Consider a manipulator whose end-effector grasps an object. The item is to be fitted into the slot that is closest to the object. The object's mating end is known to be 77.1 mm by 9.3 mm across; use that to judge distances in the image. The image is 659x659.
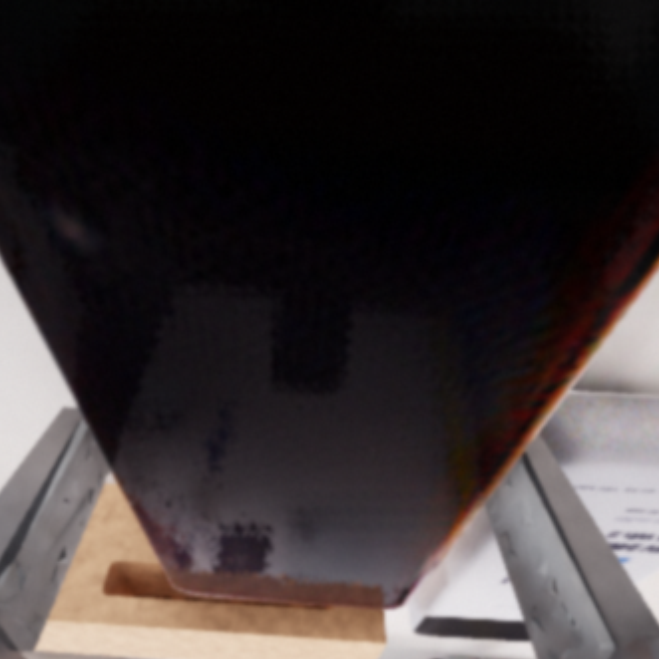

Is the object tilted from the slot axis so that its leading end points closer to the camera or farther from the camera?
farther
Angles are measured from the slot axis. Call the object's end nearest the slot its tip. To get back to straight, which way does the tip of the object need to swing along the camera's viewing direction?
Toward the camera
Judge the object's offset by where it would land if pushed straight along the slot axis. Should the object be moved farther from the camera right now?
Yes
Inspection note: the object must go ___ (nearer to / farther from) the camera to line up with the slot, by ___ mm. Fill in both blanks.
Farther from, 7.1 mm
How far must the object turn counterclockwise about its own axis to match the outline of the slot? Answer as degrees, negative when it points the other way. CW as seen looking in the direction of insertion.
+1
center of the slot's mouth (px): (219, 584)
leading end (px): (289, 591)
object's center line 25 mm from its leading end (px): (291, 562)
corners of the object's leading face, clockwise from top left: (192, 571), (388, 587), (390, 612), (187, 595)
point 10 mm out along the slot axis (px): (216, 572)
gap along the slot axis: 0.20 cm
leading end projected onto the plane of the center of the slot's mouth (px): (289, 593)
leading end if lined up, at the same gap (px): (218, 582)
